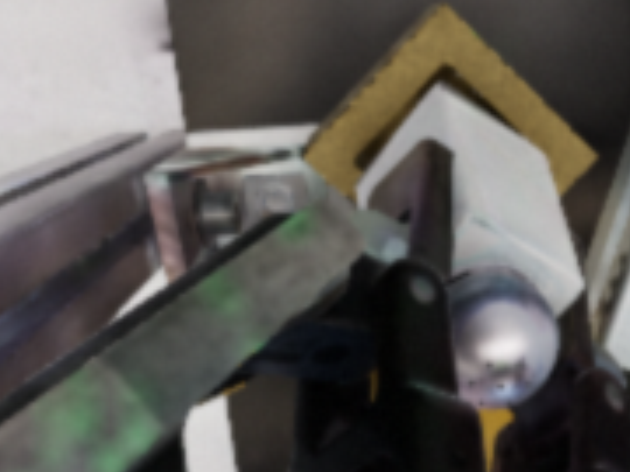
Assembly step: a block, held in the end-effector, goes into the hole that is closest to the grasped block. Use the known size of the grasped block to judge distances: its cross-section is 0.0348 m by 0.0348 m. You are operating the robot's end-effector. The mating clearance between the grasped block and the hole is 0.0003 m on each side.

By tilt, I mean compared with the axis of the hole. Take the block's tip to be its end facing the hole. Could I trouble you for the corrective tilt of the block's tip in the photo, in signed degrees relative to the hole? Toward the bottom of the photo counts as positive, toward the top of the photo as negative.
+16°
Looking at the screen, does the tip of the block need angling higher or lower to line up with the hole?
Lower
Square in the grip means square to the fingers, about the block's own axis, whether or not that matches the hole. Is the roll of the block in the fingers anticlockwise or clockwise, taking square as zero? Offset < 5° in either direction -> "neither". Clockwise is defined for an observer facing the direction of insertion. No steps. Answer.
neither
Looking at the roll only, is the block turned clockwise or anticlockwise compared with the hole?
Anticlockwise
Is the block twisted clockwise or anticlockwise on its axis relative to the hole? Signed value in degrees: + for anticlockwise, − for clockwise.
+6
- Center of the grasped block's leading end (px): (452, 168)
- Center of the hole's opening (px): (449, 158)
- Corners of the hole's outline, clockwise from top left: (446, 60), (544, 154), (452, 251), (350, 162)
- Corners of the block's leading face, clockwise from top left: (439, 75), (548, 155), (463, 250), (352, 183)
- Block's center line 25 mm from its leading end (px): (463, 219)
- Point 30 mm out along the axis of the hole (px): (462, 181)
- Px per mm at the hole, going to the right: 3.9
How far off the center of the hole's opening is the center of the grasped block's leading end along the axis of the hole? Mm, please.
Unclear when looking along the axis: roughly 6 to 27 mm. A look from the side would settle it.
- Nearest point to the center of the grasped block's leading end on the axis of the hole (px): (453, 164)
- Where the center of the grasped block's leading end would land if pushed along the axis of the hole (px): (448, 162)
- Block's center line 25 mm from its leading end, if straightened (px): (463, 189)
